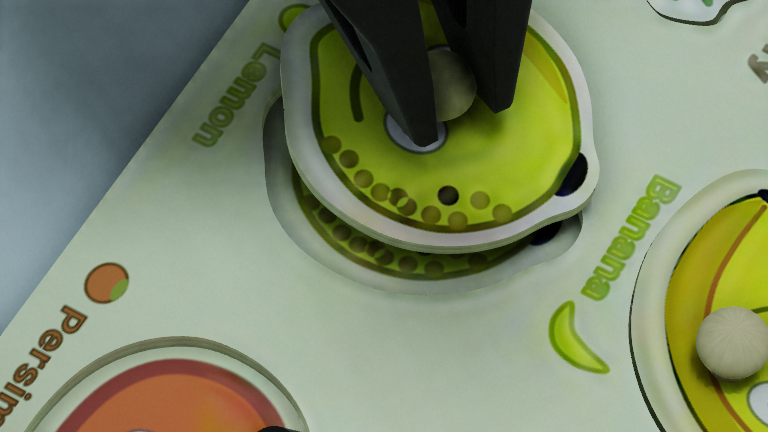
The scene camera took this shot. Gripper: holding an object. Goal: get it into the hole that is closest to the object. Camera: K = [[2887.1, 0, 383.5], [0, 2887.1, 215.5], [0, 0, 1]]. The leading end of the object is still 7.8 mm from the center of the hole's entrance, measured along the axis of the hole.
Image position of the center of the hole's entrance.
[419, 165]
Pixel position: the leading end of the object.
[436, 115]
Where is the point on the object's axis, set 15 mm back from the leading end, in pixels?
[442, 79]
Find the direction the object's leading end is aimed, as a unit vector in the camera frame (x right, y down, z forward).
[-0.04, 0.35, 0.94]
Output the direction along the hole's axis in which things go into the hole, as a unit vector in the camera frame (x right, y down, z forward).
[0.01, 0.51, 0.86]
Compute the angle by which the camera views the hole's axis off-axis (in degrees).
31.5°
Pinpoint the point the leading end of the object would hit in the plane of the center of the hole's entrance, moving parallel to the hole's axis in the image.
[436, 139]
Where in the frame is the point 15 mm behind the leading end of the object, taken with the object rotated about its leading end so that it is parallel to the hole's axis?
[437, 65]
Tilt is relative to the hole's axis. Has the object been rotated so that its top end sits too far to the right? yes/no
yes
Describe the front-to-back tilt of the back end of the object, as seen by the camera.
Leaning toward the camera
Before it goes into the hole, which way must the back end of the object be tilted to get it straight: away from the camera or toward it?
The back end must be tilted 10.0° away from the camera.
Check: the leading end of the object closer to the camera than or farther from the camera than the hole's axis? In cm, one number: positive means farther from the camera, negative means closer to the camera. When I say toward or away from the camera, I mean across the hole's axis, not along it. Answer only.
0.52
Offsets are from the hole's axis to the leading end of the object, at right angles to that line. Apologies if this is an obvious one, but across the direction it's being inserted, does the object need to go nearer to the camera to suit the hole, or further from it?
nearer
